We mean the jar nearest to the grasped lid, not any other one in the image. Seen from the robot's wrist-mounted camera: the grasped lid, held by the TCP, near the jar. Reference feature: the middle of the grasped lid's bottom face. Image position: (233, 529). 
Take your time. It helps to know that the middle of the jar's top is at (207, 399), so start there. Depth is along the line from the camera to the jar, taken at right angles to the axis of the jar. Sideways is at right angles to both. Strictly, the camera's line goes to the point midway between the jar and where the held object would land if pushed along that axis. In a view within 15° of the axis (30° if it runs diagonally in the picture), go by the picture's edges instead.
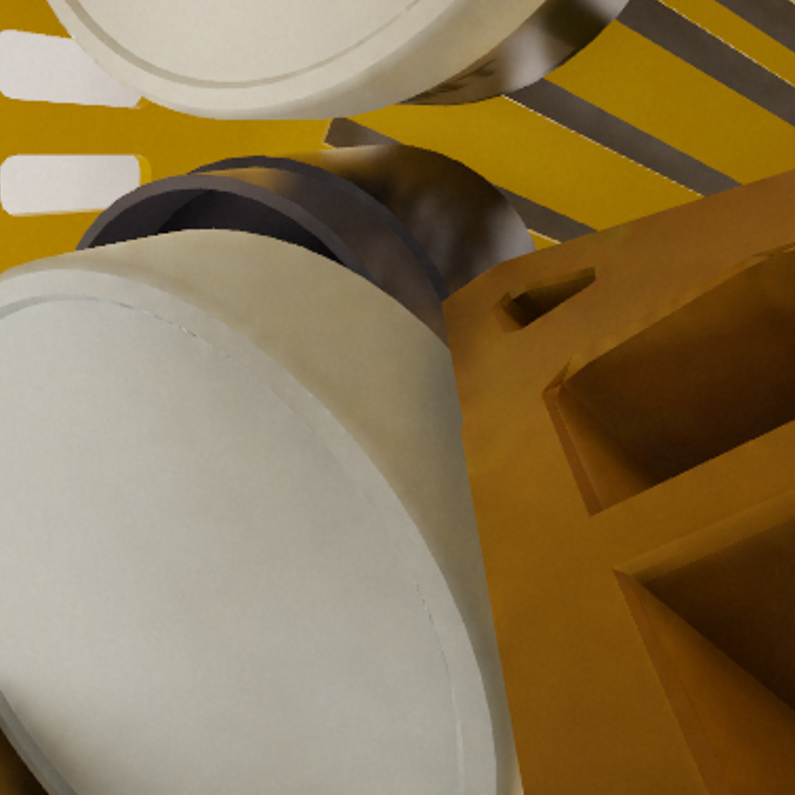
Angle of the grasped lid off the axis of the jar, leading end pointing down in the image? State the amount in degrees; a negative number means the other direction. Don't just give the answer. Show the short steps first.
Leading end at (233, 529)
10 mm back along its center line: (162, 588)
If it were straight, that would be at (163, 589)
The difference has a component of 1.6 px up in the image
At about 12.94 px/mm, that's 1.6 / 12.94 = 0.1 mm
Its rear end leans asin(0.1 / 10) = 1° that way, so its leading end points down in the image
=> +1

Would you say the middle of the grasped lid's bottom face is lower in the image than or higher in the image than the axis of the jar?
lower

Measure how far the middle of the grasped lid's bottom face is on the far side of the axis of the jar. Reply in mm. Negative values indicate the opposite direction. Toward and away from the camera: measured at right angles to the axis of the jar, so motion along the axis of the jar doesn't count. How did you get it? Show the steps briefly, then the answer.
Leading end at (233, 529), jar at (207, 399)
Gap along the axis ≈ 11.5 mm
Pushed straight on, it lands at (293, 476)
Its miss has a component of 27.0 px toward the camera
Scale that way ≈ 7.12 px/mm
Offset = 27.0 / 7.12 = 3.8 mm
=> -3.8

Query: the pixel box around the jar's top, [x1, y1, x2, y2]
[53, 174, 426, 599]

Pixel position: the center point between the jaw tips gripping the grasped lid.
(238, 498)

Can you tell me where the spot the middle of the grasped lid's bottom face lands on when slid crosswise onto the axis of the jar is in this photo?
(139, 438)
